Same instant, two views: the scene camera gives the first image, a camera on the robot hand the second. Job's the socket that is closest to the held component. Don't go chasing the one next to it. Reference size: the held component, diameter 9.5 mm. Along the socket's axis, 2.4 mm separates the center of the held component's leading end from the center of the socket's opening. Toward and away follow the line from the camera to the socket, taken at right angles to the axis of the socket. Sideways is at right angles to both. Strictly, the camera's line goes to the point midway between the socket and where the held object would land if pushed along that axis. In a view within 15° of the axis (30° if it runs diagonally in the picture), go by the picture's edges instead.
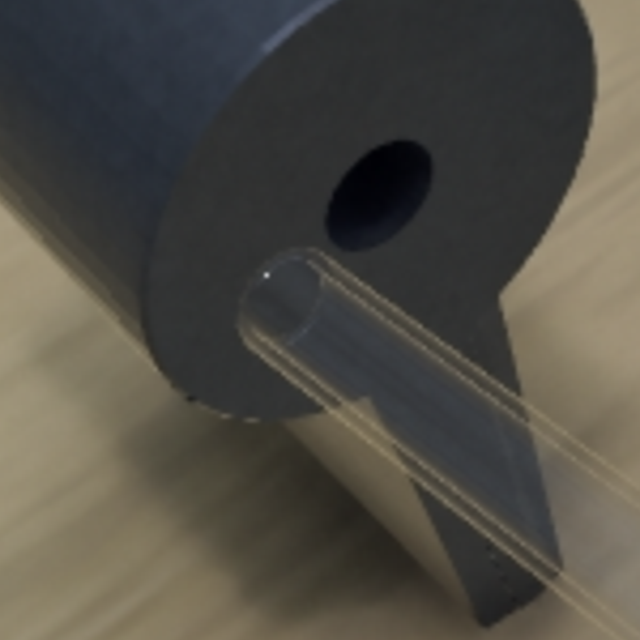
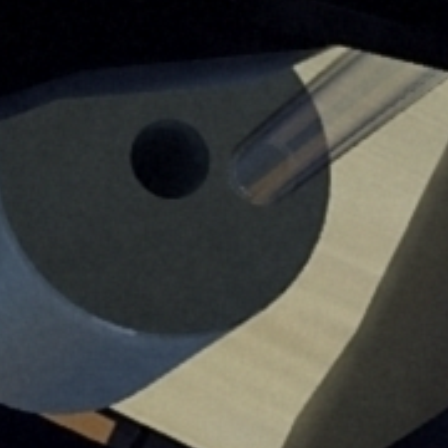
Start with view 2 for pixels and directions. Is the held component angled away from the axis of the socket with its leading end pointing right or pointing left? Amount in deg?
4° right
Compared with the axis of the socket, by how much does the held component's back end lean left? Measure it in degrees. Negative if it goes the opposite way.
4
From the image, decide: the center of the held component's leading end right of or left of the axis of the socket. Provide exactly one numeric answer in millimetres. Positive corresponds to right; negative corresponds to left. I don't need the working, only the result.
11.8
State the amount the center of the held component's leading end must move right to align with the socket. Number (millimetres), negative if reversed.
-11.8
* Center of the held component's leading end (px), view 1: (282,297)
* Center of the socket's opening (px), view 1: (379,196)
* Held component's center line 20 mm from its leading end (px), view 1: (445,422)
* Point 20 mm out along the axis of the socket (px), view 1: (536,336)
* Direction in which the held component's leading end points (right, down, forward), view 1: [-0.55, -0.43, 0.72]
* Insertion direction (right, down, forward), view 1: [-0.52, -0.53, 0.68]
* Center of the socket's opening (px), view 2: (170,158)
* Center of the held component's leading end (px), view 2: (262,170)
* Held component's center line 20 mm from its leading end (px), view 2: (310,131)
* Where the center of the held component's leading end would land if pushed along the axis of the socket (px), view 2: (255,175)
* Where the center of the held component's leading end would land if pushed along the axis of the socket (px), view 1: (265,281)
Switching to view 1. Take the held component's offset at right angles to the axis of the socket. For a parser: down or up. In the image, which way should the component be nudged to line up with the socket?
up
